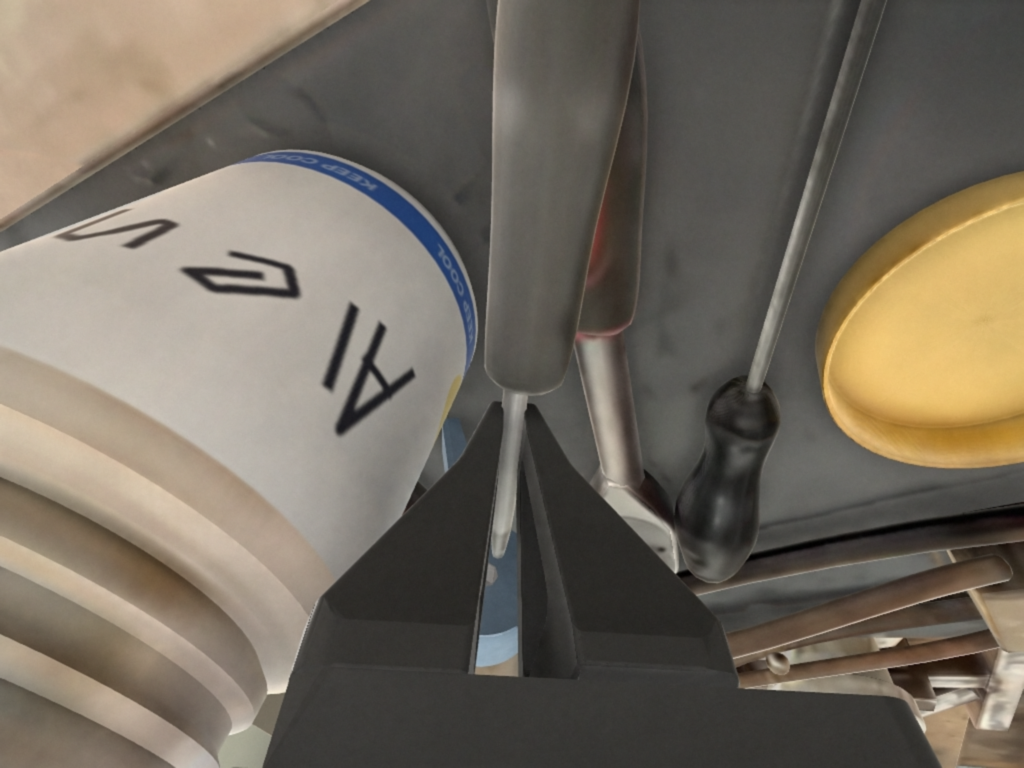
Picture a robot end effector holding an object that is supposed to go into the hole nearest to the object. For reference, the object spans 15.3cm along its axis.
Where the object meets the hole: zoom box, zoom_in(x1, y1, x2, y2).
zoom_in(410, 490, 540, 620)
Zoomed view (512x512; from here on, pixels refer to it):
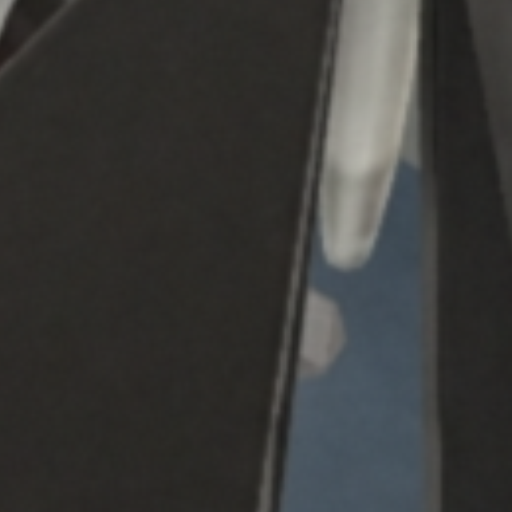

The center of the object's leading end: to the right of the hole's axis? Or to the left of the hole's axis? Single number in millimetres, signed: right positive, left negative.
+4

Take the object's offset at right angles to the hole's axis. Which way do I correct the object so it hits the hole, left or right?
left

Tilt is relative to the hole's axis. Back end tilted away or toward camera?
away

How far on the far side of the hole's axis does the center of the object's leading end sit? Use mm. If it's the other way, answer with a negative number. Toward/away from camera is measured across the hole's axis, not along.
+2
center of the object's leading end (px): [345, 255]
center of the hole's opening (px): [293, 331]
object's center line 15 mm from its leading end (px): [361, 121]
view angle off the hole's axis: 30°
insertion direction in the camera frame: [-0.08, 0.78, 0.62]
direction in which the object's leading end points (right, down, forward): [-0.09, 0.86, 0.50]
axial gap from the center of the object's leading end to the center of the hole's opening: 9 mm
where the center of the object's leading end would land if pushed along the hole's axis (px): [339, 316]
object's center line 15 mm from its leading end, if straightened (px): [357, 144]
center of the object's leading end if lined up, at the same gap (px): [298, 270]
